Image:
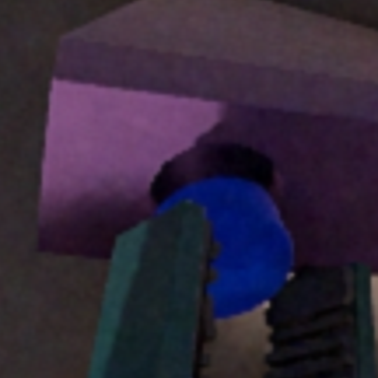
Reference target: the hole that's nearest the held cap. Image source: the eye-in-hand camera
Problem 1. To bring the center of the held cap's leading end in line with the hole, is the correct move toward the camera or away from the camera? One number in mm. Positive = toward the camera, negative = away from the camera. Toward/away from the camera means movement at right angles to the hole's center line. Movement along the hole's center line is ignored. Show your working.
Leading end at (213, 231), hole at (215, 198)
Gap along the axis ≈ 6.2 mm
Pushed straight in, it lands at (209, 213)
Its miss has a component of 13.5 px away from the camera
Scale that way ≈ 3.4 px/mm
Offset = 13.5 / 3.4 = 4.0 mm
=> 4.0
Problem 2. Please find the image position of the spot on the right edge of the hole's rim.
(282, 186)
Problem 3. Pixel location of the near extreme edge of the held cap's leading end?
(203, 179)
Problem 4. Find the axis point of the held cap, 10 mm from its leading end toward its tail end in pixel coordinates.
(225, 262)
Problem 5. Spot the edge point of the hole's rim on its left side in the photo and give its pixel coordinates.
(148, 210)
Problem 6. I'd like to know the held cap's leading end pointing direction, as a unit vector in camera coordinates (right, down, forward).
[-0.27, -0.45, 0.85]
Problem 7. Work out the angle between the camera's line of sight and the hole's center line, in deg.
40 deg
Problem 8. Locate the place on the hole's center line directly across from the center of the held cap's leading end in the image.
(219, 217)
